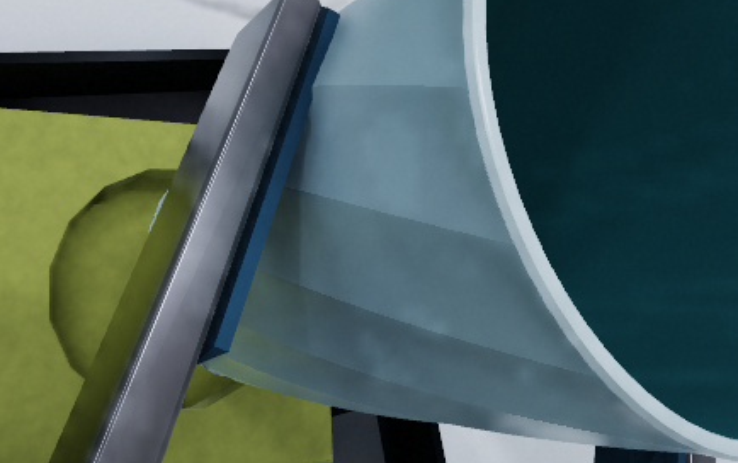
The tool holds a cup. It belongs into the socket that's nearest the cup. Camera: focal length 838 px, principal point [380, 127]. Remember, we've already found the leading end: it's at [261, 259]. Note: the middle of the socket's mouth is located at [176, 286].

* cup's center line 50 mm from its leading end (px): [377, 222]
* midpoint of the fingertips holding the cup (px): [494, 148]
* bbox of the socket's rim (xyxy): [49, 169, 288, 414]
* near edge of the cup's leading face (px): [151, 299]
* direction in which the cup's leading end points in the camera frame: [-0.58, 0.27, 0.77]
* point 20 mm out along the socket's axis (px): [200, 277]
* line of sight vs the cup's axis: 29°
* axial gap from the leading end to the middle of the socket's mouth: 27.7 mm
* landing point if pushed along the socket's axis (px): [223, 273]
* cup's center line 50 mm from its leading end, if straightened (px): [356, 227]

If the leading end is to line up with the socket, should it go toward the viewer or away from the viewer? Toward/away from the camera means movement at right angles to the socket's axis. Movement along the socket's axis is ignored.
toward

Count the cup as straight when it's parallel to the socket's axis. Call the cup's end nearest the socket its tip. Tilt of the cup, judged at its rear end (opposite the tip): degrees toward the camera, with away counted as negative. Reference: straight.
-6°

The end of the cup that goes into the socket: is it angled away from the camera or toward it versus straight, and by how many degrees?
Toward the camera, 6°
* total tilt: 6°
